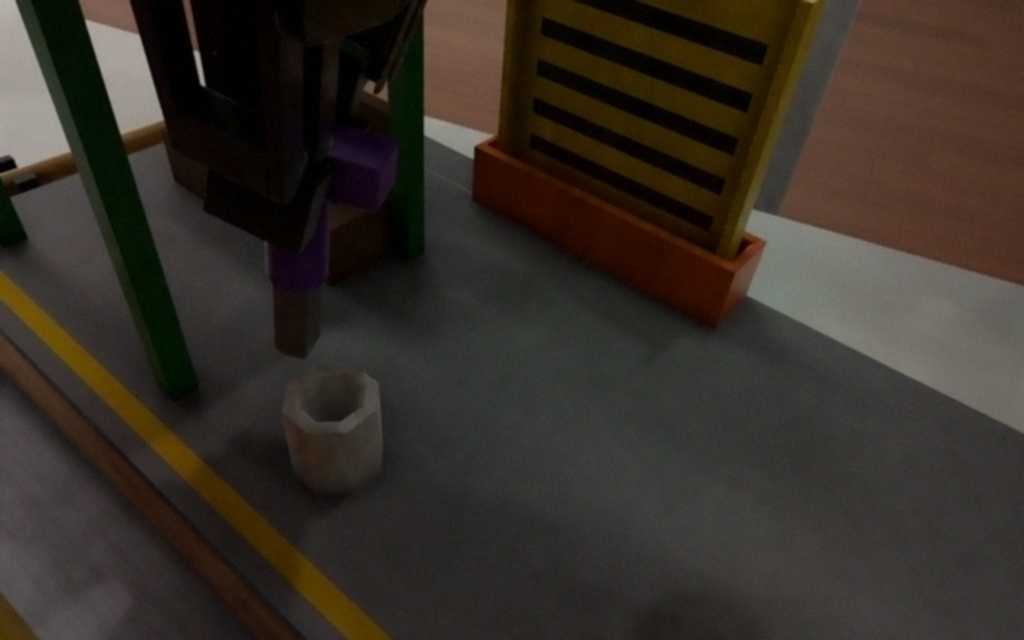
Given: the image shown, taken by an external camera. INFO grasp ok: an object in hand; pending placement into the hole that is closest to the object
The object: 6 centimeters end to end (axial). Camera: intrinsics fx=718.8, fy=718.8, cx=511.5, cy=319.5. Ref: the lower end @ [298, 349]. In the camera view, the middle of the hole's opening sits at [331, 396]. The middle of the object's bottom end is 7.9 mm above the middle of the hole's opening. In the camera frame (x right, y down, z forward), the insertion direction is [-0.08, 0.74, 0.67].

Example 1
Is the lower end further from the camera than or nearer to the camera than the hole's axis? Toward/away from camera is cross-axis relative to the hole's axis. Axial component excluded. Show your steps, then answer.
Lower end at [298, 349], hole at [331, 396]
Gap along the axis ≈ 7.9 mm
Pushed straight in, it lands at [302, 372]
Its miss has a component of 29.2 px further from the camera
Scale that way ≈ 2.98 px/mm
Offset = 29.2 / 2.98 = 9.8 mm
Final answer: Further
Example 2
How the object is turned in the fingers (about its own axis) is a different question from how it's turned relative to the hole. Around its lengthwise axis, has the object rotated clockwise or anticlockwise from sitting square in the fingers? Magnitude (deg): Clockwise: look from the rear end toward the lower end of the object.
Anticlockwise, 2°
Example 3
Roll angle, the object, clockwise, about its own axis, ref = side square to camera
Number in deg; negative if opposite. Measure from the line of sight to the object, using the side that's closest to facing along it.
23
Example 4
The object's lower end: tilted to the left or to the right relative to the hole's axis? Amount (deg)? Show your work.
Lower end at [298, 349]
20 mm back along its center line: [297, 288]
If it were straight, that would be at [287, 284]
The difference has a component of 9.7 px to the right
At about 4.72 px/mm, that's 9.7 / 4.72 = 2.1 mm
Its rear end leans asin(2.1 / 20) = 6° that way, so its lower end points to the left
Final answer: Left, 6°
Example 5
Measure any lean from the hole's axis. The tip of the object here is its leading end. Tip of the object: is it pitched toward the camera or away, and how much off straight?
Away, 4°
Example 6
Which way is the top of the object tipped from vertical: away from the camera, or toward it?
toward
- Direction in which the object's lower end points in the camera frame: [-0.20, 0.70, 0.68]
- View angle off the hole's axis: 42°
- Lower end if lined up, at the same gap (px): [328, 374]
